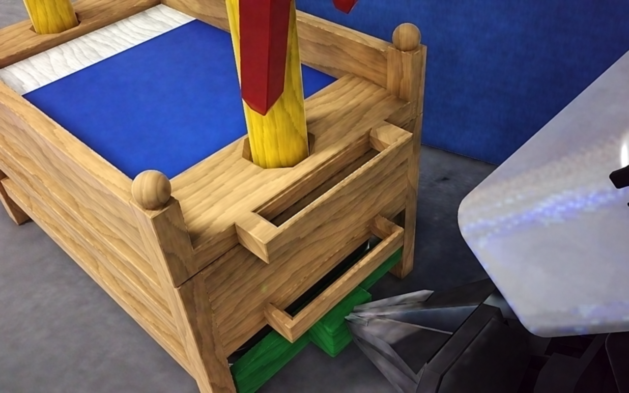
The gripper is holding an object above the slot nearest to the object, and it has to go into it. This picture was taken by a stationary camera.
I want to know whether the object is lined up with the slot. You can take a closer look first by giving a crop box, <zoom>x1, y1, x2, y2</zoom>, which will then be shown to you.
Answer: <zoom>150, 0, 490, 340</zoom>
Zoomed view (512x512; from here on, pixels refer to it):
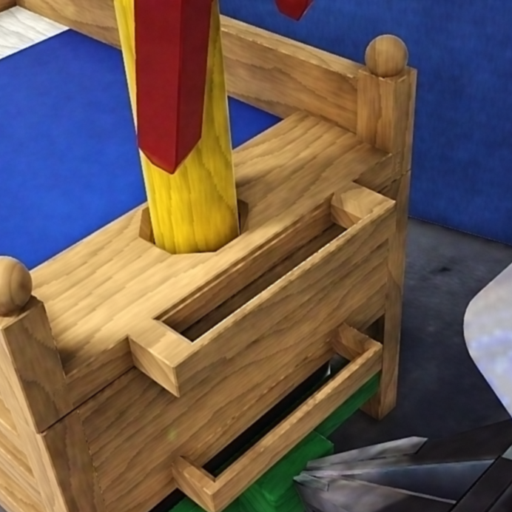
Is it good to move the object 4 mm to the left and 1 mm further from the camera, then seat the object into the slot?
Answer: No. That move goes the wrong way. Swing the object's top 8 degrees to the left and 21 degrees further from the camera, pivoting on its bottom. Roll it 14 degrees clockwise, as seen from its top. Move the object 4 mm to the right and 1 mm further from the camera. Then guide it straight in.
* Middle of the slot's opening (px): x=268, y=260
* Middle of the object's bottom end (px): x=235, y=81
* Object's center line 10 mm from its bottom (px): x=240, y=36
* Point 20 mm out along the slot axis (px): x=262, y=172
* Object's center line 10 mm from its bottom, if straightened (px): x=230, y=22
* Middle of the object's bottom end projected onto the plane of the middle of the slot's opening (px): x=250, y=266
